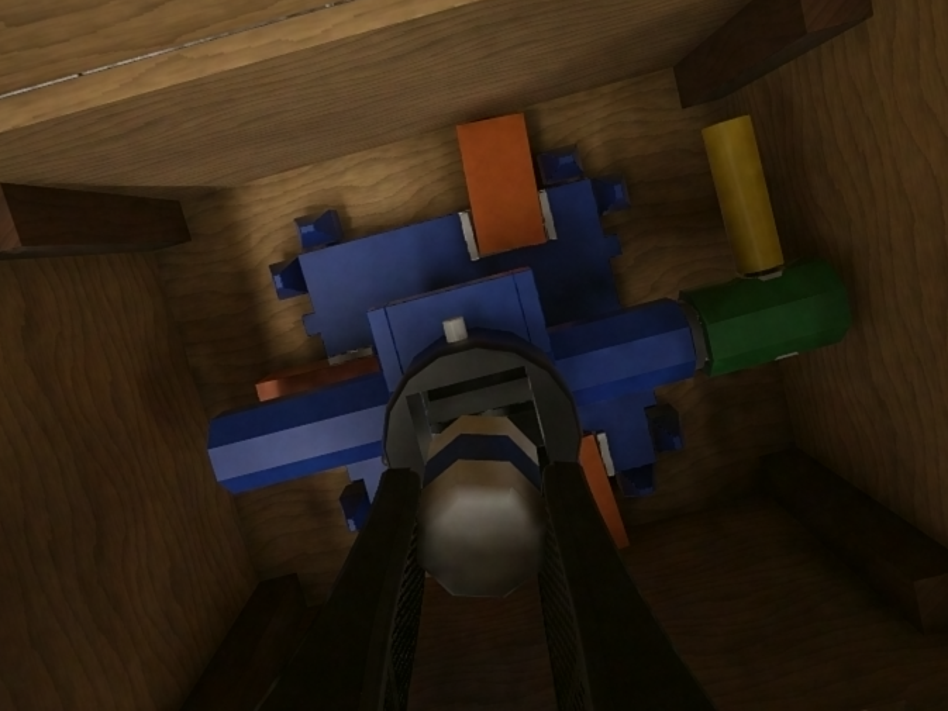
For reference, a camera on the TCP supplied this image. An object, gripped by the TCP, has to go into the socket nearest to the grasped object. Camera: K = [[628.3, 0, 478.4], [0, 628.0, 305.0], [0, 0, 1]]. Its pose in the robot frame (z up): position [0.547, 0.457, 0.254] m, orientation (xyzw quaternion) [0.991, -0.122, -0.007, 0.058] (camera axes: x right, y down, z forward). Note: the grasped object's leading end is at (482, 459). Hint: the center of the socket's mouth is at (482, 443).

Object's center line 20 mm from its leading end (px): (481, 514)
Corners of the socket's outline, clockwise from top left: (404, 395), (526, 364), (558, 490), (439, 519)
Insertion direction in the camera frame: [0.00, -0.12, 0.99]
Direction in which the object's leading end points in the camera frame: [0.01, -0.27, 0.96]
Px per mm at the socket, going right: 4.4
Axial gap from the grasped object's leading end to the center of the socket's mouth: 9 mm
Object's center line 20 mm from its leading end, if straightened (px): (482, 499)
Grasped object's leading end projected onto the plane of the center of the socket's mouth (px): (481, 445)

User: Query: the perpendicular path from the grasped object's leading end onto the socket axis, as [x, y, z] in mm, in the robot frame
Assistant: [0.2, 0.4, 0.0]

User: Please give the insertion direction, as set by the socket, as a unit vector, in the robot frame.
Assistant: [0.00, 0.00, -1.00]

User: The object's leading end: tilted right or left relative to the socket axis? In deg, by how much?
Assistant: 1 degree right

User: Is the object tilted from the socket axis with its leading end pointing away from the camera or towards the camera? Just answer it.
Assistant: Towards
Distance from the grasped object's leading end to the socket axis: 0 mm
